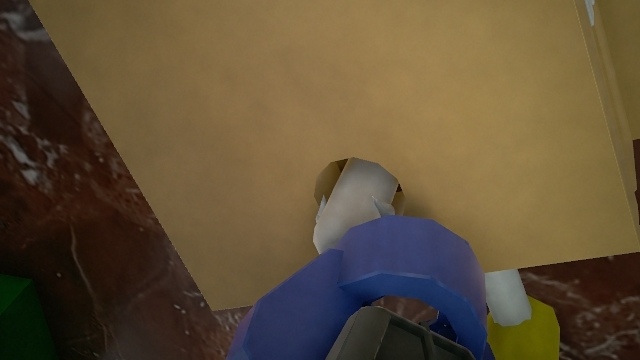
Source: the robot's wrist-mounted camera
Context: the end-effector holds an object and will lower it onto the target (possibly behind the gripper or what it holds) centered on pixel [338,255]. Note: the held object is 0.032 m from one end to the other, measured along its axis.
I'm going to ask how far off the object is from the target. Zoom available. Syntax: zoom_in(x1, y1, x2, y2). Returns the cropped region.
zoom_in(270, 90, 540, 360)
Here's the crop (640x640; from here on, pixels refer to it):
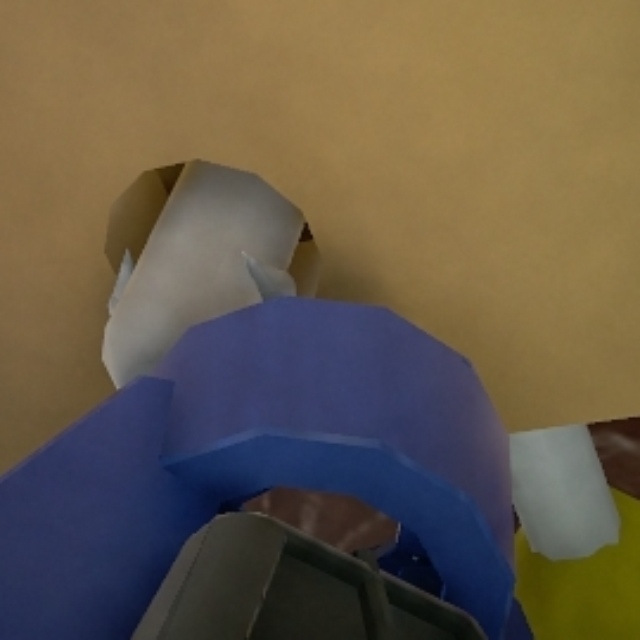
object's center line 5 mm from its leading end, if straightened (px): (298,505)
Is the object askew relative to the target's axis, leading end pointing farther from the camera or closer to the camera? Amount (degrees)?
4.2° farther
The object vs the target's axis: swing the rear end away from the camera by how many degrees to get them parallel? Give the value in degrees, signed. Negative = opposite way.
4.2
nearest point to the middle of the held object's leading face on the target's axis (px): (148,421)
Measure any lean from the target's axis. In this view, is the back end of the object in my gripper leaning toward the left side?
No
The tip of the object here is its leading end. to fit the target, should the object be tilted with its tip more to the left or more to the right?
right
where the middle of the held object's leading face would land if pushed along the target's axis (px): (325,416)
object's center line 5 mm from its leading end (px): (310,504)
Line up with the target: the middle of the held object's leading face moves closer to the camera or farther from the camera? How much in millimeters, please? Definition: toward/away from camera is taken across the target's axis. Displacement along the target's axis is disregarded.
2.7 mm farther
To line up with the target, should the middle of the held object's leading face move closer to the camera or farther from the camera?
farther
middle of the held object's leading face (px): (316,447)
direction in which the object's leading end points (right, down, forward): [0.15, -0.52, 0.84]
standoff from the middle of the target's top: 2.8 mm
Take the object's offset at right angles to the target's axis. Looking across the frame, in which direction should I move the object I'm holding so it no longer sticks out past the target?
To the left.
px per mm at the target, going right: 16.7
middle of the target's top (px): (161,391)
